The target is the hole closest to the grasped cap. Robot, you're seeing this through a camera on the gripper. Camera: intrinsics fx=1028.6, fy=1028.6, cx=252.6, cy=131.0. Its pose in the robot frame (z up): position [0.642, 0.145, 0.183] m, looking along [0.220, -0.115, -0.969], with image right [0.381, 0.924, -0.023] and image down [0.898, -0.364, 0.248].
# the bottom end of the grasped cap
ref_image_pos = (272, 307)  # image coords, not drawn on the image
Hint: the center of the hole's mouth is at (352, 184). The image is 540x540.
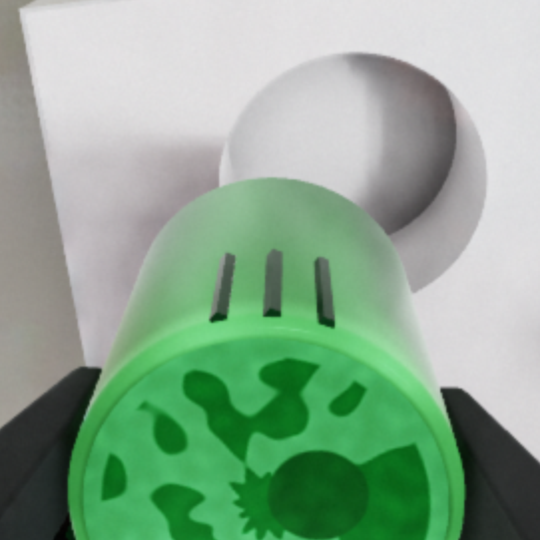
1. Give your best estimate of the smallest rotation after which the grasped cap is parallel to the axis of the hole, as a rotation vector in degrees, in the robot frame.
[0, 1, 0]
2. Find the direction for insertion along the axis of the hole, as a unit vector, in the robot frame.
[0.00, 0.00, -1.00]
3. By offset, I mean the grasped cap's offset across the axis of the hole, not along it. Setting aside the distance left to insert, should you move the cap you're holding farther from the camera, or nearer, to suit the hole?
Nearer
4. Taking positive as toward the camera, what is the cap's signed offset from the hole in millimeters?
-9.9 mm
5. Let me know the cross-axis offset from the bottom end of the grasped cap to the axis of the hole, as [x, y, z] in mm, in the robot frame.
[-5.9, 15.2, 0.0]
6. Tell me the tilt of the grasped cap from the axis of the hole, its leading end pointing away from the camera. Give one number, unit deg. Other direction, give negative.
1
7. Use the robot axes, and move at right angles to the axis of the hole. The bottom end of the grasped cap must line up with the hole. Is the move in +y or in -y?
+y
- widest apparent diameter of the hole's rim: 269 px
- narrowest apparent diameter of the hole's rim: 254 px
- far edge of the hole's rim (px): (363, 307)
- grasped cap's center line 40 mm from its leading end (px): (266, 475)
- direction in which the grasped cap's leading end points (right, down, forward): [0.03, -0.24, 0.97]
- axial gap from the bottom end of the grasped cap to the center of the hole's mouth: 19.4 mm
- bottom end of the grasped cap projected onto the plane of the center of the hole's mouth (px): (273, 254)
